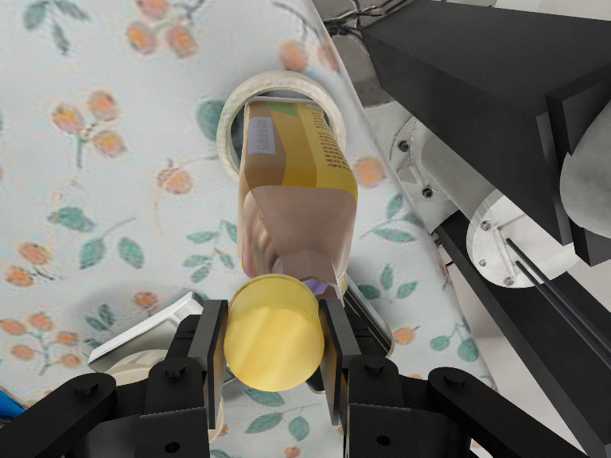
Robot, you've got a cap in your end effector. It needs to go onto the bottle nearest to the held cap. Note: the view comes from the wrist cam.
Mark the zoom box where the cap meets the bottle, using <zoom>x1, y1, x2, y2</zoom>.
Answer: <zoom>150, 188, 420, 458</zoom>
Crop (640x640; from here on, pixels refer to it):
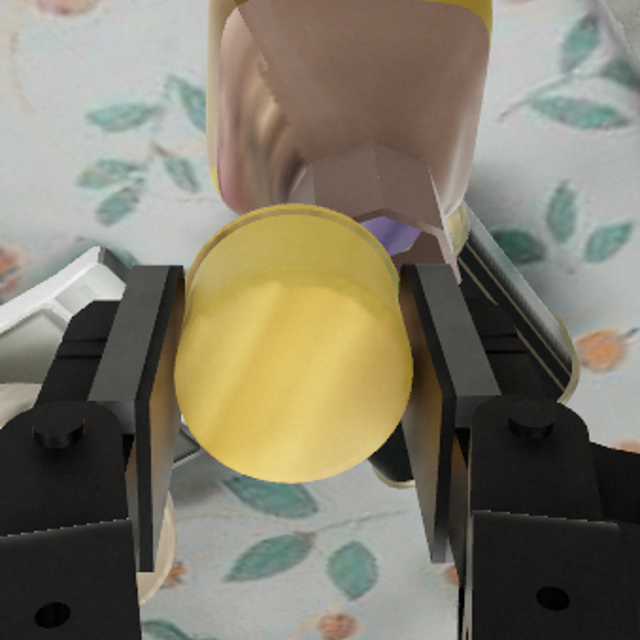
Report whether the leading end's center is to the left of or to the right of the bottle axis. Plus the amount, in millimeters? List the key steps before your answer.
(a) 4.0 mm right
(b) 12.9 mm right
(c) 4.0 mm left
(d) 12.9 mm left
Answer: Leading end at (292, 307), bottle at (375, 280)
Gap along the axis ≈ 5.6 mm
Pushed straight on, it lands at (291, 282)
Its miss has a component of 84.3 px left
Scale that way ≈ 6.56 px/mm
Offset = 84.3 / 6.56 = 12.9 mm
=> d
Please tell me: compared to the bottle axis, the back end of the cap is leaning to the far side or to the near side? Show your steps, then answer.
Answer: Leading end at (292, 307)
20 mm back along its center line: (294, 374)
If it were straight, that would be at (296, 408)
The difference has a component of 29.8 px to the near side
At about 5.63 px/mm, that's 29.8 / 5.63 = 5.3 mm
Its back end leans asin(5.3 / 20) = 15° that way, so its leading end points to the far side
=> Near side
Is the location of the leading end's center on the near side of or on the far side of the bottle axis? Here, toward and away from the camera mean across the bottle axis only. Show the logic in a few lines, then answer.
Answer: Leading end at (292, 307), bottle at (375, 280)
Gap along the axis ≈ 5.6 mm
Pushed straight on, it lands at (291, 282)
Its miss has a component of 6.5 px to the near side
Scale that way ≈ 5.11 px/mm
Offset = 6.5 / 5.11 = 1.3 mm
=> Near side
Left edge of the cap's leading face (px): (181, 319)
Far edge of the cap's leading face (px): (303, 405)
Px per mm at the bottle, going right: 6.5
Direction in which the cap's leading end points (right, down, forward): [-0.08, -0.24, 0.97]
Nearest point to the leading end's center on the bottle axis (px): (379, 304)
